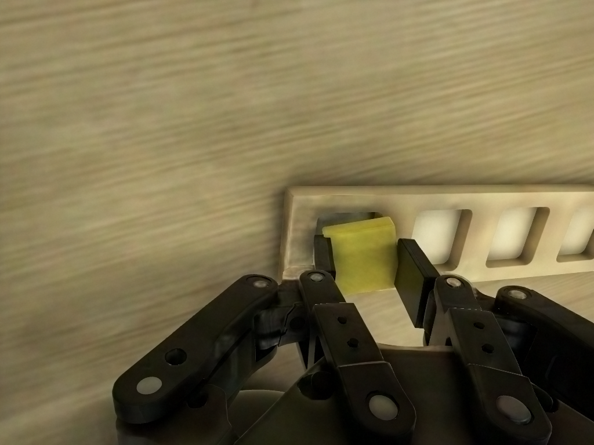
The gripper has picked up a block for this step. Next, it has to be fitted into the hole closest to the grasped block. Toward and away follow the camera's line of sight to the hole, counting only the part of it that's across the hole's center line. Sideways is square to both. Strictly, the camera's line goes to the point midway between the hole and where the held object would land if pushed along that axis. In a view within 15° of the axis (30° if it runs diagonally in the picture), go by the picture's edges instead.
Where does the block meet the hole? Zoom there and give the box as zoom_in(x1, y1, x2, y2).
zoom_in(290, 150, 440, 300)
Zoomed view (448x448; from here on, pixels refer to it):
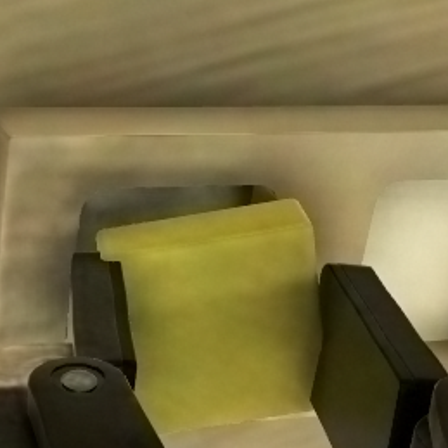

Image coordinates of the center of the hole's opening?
[169, 291]

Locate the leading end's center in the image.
[207, 303]

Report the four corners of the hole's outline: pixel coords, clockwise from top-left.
[83, 188], [282, 184], [244, 382], [58, 396]

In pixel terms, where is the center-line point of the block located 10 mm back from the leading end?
[217, 334]

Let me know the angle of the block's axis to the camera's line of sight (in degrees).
28.1

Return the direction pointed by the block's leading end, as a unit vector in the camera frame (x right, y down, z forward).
[0.00, -0.38, 0.92]

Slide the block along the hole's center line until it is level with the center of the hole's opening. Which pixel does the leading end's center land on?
[187, 281]

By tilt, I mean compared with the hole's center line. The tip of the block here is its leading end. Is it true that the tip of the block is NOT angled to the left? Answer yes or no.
yes

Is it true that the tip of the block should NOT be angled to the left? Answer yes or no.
no

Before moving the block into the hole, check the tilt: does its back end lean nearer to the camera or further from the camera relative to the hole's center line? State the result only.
Nearer

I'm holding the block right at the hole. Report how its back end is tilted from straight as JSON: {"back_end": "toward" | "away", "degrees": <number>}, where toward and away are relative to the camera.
{"back_end": "toward", "degrees": 11.8}

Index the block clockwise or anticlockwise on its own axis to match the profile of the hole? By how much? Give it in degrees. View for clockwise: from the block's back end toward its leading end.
15.5 degrees clockwise

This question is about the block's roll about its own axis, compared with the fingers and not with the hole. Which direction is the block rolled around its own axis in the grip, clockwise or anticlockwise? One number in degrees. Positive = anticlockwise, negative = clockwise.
12.7

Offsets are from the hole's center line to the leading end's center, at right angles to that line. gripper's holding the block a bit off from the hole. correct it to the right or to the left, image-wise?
to the left

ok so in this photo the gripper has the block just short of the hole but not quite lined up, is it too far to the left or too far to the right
too far to the right

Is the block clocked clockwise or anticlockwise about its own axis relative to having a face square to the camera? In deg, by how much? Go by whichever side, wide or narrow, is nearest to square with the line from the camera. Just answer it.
9.1 degrees clockwise

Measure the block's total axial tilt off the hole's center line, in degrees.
16.3
